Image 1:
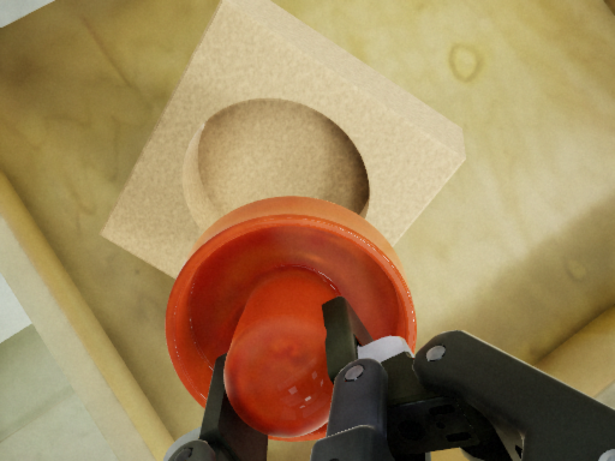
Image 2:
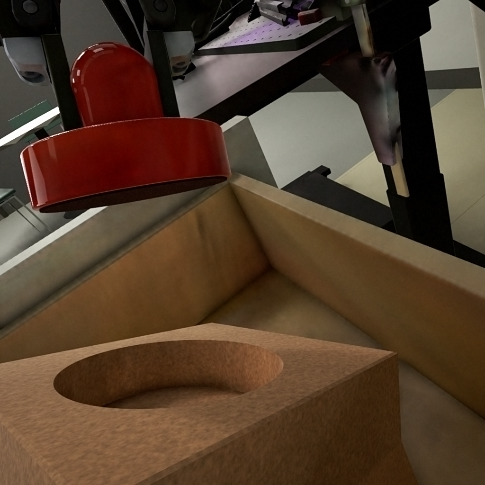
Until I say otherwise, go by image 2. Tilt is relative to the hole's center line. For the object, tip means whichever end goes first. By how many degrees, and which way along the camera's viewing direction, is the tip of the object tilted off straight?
6° away from the camera
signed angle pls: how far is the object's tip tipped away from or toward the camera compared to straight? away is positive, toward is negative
+6°
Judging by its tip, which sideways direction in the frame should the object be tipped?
Left
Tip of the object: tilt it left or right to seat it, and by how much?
Left by 11°
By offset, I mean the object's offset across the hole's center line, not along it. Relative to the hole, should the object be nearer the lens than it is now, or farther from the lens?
Nearer
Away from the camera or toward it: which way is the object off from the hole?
away
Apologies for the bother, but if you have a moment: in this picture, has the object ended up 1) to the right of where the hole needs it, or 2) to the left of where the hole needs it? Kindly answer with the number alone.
2
